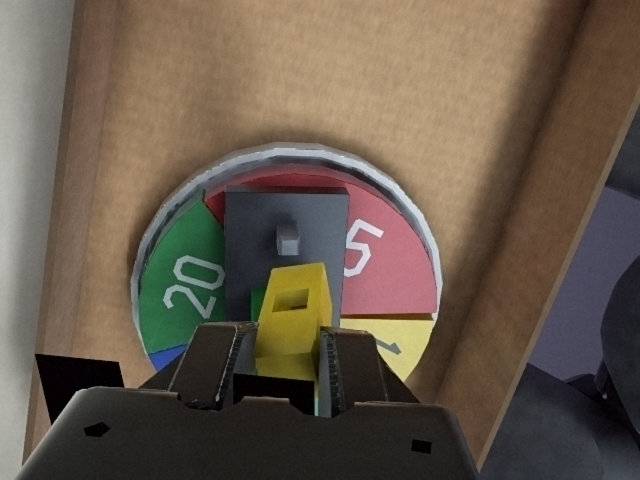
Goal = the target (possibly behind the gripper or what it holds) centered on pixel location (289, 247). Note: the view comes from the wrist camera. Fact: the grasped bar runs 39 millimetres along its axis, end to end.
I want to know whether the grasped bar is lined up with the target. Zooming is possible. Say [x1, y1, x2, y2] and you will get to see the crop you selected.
[230, 190, 390, 350]
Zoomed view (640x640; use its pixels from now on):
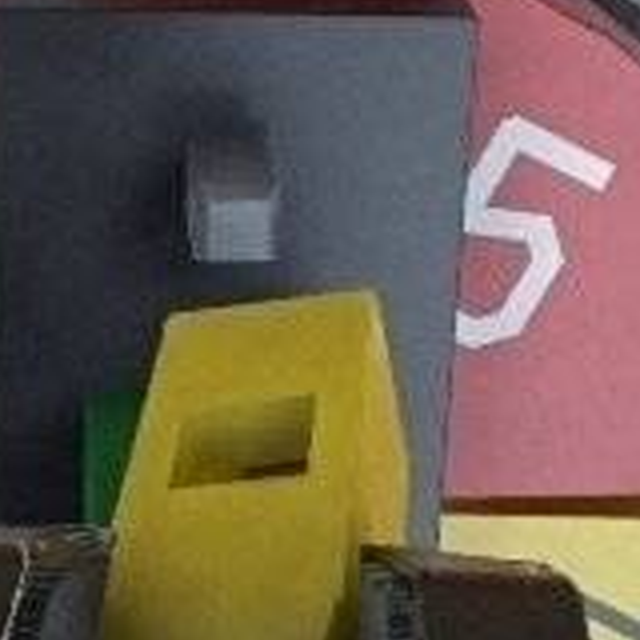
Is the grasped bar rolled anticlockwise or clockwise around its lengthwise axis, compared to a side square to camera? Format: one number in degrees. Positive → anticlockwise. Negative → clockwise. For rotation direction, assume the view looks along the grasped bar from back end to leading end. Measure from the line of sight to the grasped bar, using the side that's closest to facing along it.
18.3
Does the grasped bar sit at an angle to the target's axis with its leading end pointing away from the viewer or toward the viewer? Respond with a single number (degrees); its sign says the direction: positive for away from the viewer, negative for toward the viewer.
-1.4
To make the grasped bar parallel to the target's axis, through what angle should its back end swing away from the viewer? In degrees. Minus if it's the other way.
-1.4
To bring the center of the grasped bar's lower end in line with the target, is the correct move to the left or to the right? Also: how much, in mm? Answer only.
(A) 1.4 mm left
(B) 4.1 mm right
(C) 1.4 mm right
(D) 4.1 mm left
A
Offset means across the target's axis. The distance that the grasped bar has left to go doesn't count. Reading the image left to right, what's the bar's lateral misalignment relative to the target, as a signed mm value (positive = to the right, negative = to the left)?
+1.4 mm
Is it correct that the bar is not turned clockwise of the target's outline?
Yes
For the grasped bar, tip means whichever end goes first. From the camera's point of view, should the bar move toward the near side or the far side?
Toward the near side.
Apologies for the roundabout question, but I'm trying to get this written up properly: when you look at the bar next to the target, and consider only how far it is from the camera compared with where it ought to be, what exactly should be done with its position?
Move it closer to the camera
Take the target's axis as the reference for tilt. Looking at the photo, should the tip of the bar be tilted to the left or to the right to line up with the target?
To the left.
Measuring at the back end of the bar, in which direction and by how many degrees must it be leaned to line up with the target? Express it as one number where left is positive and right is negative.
-10.3°
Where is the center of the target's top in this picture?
(237, 231)
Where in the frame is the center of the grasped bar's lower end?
(289, 391)
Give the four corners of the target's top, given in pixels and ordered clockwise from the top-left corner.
(201, 196), (276, 196), (273, 266), (199, 265)
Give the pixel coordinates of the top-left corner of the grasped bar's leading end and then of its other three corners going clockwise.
(167, 312), (375, 286), (409, 468), (208, 492)
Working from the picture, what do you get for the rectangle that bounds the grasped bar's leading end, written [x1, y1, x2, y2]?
[167, 286, 409, 492]
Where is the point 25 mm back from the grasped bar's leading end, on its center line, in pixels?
(256, 604)
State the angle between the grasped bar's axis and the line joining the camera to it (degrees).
29.7°
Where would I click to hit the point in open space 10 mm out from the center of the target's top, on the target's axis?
(247, 283)
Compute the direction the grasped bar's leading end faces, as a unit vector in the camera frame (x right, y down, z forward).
[0.05, -0.42, 0.91]
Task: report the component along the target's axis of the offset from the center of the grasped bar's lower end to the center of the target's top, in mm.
26.5 mm
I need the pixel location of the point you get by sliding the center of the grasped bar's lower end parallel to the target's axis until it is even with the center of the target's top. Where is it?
(257, 240)
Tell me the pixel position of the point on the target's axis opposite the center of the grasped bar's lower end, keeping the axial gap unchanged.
(267, 381)
